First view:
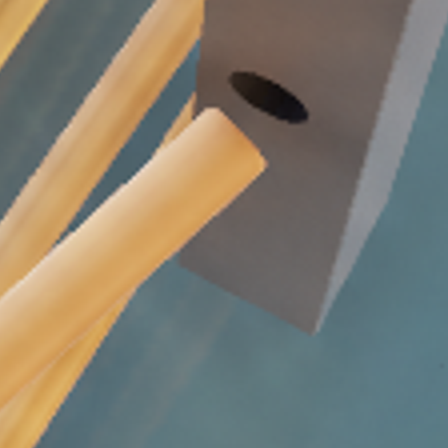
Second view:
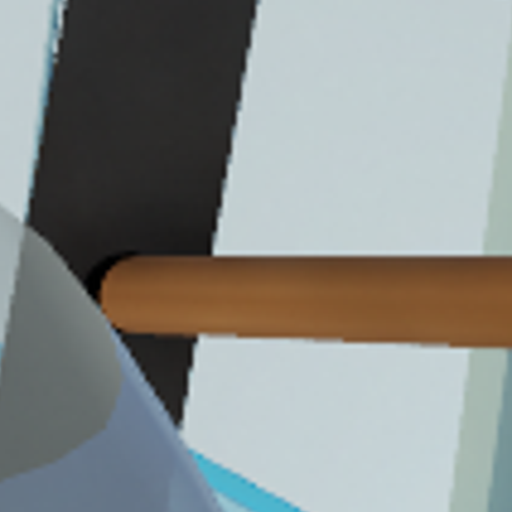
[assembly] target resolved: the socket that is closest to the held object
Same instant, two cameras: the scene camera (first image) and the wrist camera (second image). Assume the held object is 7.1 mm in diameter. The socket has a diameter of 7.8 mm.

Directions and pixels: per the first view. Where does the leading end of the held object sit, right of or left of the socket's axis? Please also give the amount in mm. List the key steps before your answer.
Leading end at (240, 135), socket at (268, 97)
Gap along the axis ≈ 4.1 mm
Pushed straight in, it lands at (261, 97)
Its miss has a component of 6.3 px left
Scale that way ≈ 11.49 px/mm
Offset = 6.3 / 11.49 = 0.5 mm
Answer: Left, 0.5 mm
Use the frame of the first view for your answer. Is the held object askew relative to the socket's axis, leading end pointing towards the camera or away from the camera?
Towards
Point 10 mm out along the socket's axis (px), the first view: (215, 192)
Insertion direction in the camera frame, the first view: [0.48, -0.80, 0.37]
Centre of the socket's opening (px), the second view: (126, 293)
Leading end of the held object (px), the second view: (135, 294)
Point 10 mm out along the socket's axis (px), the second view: (128, 312)
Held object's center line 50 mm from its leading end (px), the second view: (397, 300)
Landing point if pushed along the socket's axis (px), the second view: (134, 287)
